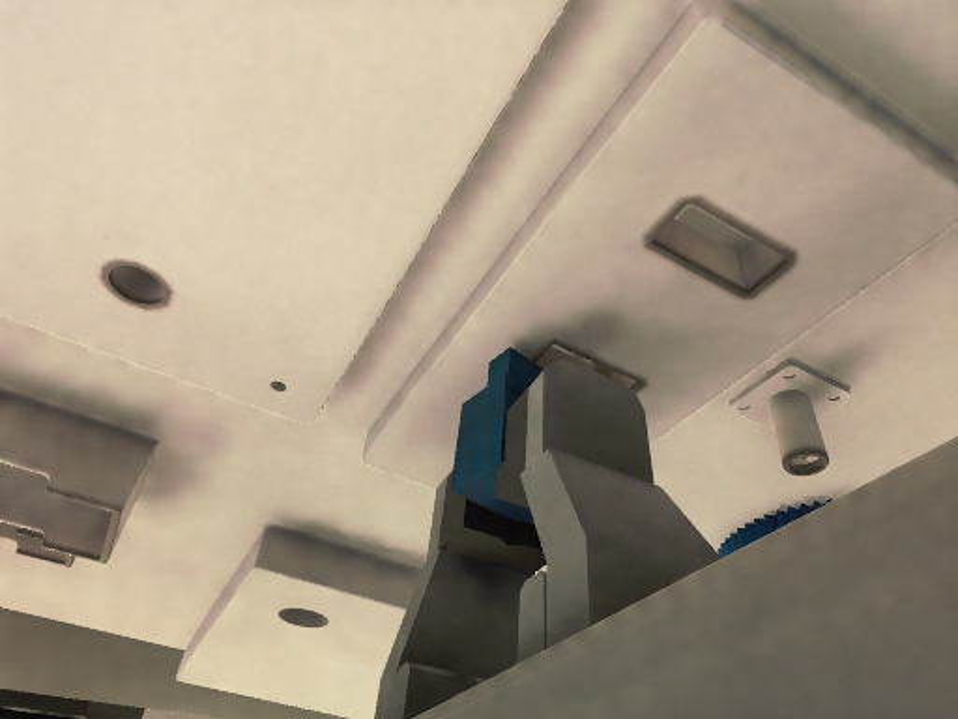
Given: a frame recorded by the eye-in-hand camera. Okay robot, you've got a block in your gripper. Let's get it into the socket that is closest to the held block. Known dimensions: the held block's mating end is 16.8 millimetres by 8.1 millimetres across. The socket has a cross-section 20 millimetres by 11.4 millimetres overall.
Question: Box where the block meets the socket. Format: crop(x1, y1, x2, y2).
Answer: crop(320, 180, 720, 580)
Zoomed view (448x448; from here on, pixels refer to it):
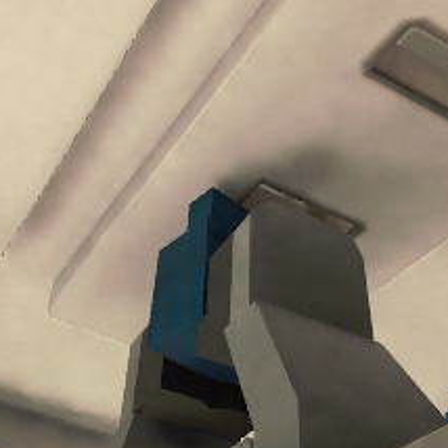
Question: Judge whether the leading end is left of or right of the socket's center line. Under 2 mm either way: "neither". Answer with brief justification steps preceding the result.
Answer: Leading end at x=234, y=222, socket at x=291, y=224
Gap along the axis ≈ 3.6 mm
Pushed straight in, it lands at x=235, y=206
Its miss has a component of 56.5 px left
Scale that way ≈ 5.88 px/mm
Offset = 56.5 / 5.88 = 9.6 mm
Answer: Left
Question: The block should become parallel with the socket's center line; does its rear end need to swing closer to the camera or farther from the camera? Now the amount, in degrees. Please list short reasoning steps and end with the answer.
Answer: Leading end at x=234, y=222
10 mm back along its center line: x=232, y=270
If it were straight, that would be at x=232, y=270
The difference has a component of 0.0 px farther from the camera
At about 3.83 px/mm, that's 0.0 / 3.83 = 0.0 mm
Its rear end leans asin(0.0 / 10) = 0° that way
Answer: 0°
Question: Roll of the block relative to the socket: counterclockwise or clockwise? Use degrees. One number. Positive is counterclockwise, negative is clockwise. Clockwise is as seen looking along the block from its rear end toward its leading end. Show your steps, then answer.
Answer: Across its leading end, its midline runs from x=196, y=198 to x=270, y=244
Matched to the socket, that would run from x=190, y=203 to x=276, y=240
So it's rolled about 11° clockwise
Answer: -11
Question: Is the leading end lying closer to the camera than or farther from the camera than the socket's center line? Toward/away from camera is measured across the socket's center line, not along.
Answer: Closer
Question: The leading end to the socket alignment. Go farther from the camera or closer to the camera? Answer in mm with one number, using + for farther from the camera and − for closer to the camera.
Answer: 4.8
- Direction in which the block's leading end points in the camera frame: [0.09, -0.74, 0.67]
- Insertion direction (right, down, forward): [0.08, -0.74, 0.67]
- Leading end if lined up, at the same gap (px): x=292, y=241
